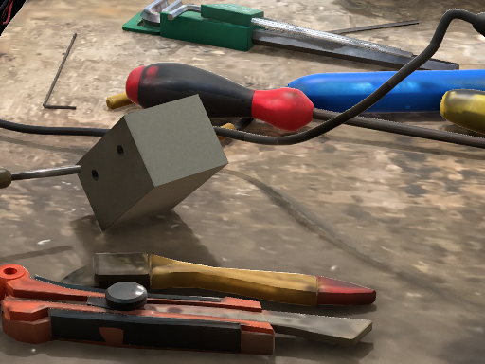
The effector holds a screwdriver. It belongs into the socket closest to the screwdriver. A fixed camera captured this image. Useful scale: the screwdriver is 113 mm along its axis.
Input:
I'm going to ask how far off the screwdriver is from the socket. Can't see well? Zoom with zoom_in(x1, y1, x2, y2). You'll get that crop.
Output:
zoom_in(10, 120, 110, 220)
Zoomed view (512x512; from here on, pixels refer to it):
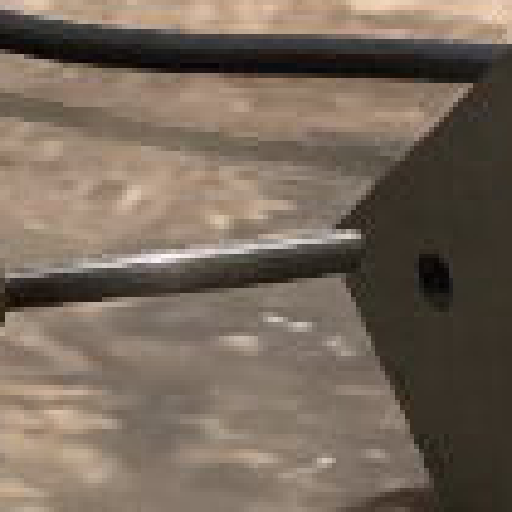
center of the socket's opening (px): (435, 280)
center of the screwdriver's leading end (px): (362, 249)
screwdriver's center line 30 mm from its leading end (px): (74, 284)
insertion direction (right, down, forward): [0.80, -0.26, 0.54]
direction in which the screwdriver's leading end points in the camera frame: [0.91, -0.12, 0.39]
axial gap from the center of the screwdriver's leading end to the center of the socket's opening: 8 mm
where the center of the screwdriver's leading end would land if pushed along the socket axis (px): (427, 230)
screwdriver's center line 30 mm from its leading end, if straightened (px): (103, 328)

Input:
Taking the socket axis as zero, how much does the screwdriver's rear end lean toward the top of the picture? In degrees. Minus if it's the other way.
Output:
10

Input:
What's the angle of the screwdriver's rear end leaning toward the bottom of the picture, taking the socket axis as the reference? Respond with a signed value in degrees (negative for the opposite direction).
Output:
-10

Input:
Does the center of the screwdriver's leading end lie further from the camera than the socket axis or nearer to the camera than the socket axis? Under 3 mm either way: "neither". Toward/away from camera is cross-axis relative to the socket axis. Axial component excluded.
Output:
neither

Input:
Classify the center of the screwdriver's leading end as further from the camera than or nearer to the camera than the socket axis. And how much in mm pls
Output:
nearer, 2 mm

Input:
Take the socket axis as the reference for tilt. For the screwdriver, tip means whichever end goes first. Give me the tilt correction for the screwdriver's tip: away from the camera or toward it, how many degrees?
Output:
Away from the camera, 10°

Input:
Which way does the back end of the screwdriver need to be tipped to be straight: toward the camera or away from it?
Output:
The back end needs to be tipped toward the camera.
